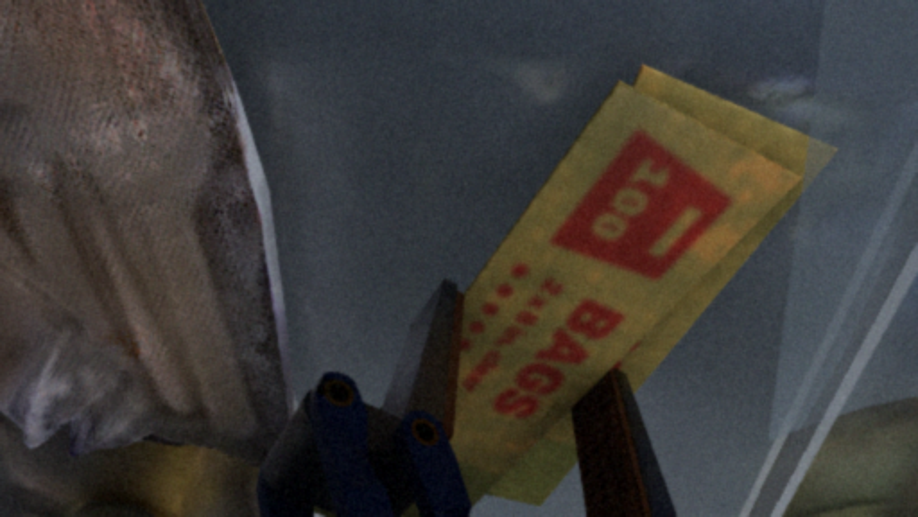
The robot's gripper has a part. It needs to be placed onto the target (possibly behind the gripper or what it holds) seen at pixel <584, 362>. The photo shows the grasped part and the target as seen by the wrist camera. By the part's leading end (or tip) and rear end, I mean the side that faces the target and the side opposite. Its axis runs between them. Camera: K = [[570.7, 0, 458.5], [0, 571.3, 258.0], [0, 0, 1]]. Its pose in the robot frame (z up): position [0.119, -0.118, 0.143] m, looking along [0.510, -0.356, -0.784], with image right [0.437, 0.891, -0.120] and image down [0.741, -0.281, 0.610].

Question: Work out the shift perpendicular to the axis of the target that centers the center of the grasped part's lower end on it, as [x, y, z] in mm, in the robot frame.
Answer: [17.2, 22.7, 0.0]
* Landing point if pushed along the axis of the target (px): (503, 343)
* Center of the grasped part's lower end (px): (500, 376)
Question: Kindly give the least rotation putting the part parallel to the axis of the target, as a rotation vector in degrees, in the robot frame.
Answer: [6, 4, 0]
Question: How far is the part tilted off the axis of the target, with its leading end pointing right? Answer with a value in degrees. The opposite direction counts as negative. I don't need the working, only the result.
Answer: -4
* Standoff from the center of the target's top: 14.4 mm
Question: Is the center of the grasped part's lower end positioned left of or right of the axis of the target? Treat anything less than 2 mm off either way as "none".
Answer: Left
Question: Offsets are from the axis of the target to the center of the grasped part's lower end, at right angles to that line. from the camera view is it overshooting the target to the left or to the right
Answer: to the left
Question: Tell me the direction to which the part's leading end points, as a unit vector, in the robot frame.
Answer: [0.07, -0.11, -0.99]
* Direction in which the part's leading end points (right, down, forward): [0.05, -0.52, 0.85]
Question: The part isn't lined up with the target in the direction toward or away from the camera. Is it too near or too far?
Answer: Too near
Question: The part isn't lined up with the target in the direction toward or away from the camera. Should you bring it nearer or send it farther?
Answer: Farther
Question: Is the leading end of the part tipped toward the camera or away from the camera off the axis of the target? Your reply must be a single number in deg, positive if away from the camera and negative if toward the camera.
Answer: 6
